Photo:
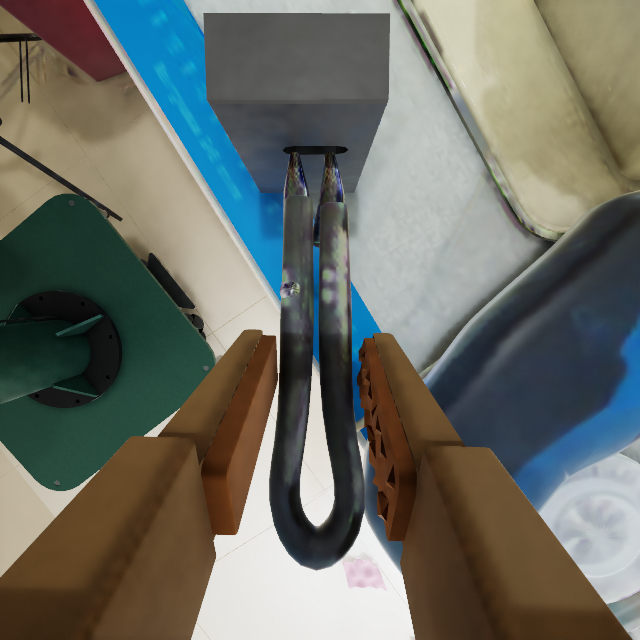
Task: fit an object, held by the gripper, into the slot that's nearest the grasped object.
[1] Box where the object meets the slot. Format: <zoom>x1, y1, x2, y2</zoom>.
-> <zoom>160, 110, 440, 390</zoom>
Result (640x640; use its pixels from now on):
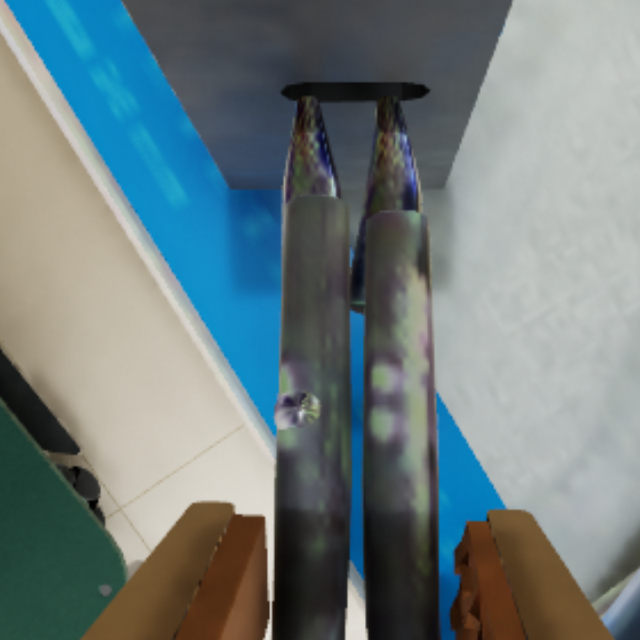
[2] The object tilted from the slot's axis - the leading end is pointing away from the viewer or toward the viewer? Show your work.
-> If it were straight, the object would be seen about 66° from end-on
It's seen about 47° from end-on
Its rear end leans 66 - 47 = 19° toward the viewer, so its leading end points away from the viewer
So: Away
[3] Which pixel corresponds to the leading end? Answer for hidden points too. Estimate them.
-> (348, 97)
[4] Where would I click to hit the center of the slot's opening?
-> (355, 92)
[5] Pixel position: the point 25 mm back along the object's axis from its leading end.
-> (348, 281)
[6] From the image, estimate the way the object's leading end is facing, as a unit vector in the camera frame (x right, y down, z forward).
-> [-0.01, -0.97, 0.23]
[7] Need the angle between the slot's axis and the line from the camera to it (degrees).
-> 65 degrees
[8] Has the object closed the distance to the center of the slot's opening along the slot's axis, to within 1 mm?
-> Yes
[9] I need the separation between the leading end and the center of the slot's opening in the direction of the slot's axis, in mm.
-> 0.8 mm
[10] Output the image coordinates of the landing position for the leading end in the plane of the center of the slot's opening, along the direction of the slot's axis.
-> (348, 90)
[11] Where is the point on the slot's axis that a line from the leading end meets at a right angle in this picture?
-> (355, 99)
